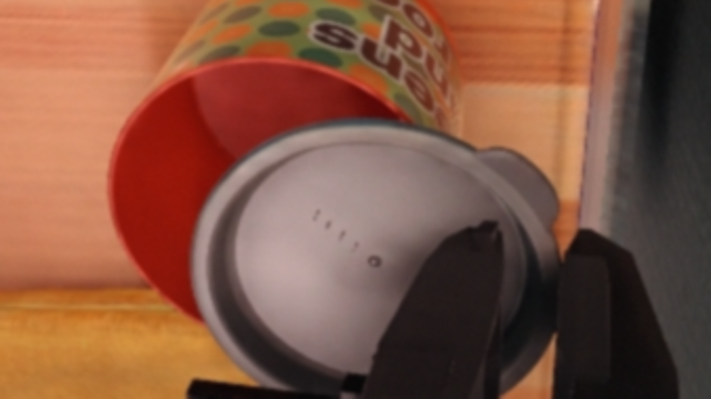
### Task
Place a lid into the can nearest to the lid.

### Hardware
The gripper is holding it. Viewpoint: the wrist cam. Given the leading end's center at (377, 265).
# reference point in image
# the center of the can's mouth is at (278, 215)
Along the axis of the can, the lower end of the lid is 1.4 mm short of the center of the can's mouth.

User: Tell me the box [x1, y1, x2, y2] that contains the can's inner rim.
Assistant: [113, 61, 449, 347]

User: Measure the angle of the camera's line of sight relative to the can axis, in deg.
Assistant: 36°

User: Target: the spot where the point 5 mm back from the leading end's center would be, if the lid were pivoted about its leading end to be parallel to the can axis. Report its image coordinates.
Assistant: (374, 282)

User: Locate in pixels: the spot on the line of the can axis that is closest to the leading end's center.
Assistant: (277, 219)

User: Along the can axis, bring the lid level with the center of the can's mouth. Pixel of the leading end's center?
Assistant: (378, 261)

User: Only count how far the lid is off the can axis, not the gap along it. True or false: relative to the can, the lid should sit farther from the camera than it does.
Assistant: False

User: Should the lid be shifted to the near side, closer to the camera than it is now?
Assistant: Yes

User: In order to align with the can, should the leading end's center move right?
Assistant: no
